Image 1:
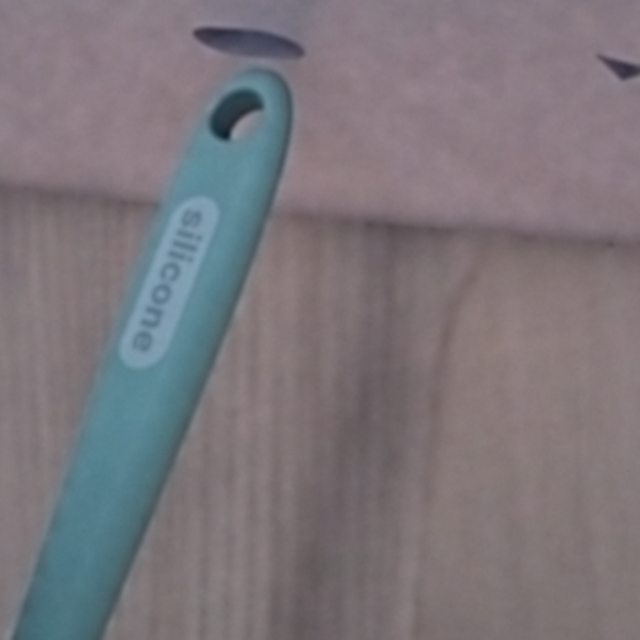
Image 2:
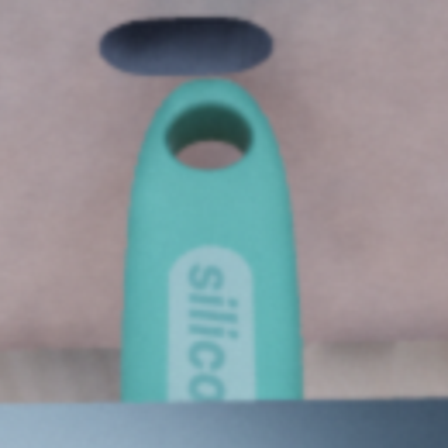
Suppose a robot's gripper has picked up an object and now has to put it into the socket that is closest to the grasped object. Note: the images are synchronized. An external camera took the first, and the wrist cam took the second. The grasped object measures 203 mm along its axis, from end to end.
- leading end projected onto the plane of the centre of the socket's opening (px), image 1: (272,52)
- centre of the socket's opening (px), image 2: (186,47)
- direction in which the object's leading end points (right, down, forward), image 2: [-0.01, -0.79, 0.61]

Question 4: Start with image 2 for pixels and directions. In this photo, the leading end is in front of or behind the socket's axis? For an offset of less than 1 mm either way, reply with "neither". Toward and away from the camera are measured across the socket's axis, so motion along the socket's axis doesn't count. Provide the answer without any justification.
behind

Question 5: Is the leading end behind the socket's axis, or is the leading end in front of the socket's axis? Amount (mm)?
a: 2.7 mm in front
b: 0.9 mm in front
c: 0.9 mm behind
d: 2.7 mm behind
d
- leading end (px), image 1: (266,71)
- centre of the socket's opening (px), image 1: (249,43)
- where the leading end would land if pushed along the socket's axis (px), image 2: (208,63)
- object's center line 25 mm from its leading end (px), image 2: (211,317)

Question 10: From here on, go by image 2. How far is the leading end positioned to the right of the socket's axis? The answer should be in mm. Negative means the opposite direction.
2.0
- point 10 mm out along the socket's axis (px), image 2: (187,140)
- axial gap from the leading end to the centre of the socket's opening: 2.6 mm
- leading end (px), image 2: (208,86)
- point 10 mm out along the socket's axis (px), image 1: (227,115)

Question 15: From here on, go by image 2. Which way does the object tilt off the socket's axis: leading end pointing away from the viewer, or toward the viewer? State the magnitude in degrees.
away, 6°
